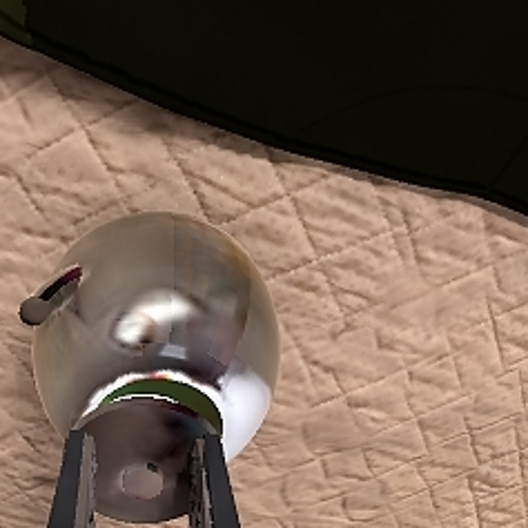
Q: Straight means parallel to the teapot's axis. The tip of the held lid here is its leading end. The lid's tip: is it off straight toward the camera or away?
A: Away, by 4°.
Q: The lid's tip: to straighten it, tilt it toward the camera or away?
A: Toward, by 4°.
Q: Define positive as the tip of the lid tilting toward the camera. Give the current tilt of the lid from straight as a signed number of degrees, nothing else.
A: -4
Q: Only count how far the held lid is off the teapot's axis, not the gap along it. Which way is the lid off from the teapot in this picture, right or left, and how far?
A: Left, 4 mm
